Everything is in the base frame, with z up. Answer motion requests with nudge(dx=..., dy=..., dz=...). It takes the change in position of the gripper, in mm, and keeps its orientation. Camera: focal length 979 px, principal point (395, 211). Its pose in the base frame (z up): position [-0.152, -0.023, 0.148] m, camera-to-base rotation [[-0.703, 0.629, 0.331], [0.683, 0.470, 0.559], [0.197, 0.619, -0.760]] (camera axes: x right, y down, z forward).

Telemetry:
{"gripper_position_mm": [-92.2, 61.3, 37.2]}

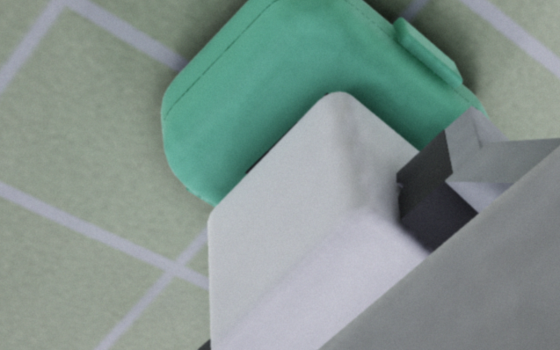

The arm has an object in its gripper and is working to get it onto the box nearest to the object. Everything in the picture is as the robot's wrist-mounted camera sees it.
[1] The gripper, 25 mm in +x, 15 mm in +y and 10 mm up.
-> nudge(dx=25.0, dy=15.0, dz=10.0)
